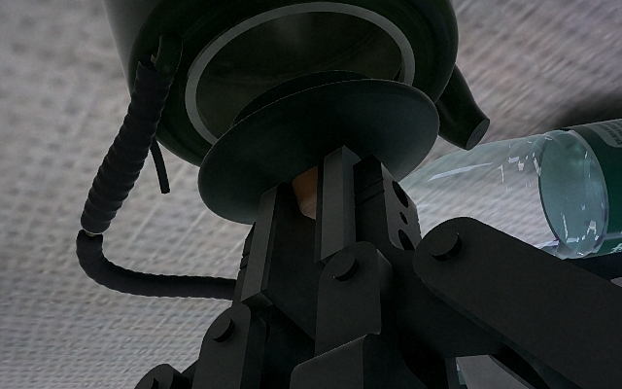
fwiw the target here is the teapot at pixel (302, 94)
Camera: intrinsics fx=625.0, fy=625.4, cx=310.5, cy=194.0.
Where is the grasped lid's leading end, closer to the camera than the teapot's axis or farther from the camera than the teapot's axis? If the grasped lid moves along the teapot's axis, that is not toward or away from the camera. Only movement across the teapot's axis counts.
Farther

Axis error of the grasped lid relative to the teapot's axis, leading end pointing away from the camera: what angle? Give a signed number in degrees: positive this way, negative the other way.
-6

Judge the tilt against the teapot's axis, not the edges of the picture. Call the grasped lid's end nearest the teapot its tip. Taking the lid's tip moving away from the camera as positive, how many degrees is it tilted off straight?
-6°

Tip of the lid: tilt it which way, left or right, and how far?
5° to the right

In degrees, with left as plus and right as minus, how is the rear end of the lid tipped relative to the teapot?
-5°
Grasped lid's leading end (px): [307, 123]
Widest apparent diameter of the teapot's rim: 213 px
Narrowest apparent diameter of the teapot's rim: 139 px
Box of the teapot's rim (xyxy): [195, 12, 404, 157]
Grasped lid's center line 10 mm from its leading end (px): [318, 156]
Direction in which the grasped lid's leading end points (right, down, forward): [-0.28, -0.86, 0.42]
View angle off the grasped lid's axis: 59 degrees
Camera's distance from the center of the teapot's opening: 16.2 cm
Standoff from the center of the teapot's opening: 6.3 mm
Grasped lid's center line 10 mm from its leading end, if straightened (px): [315, 155]
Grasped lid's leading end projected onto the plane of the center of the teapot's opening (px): [303, 104]
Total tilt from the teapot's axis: 8 degrees
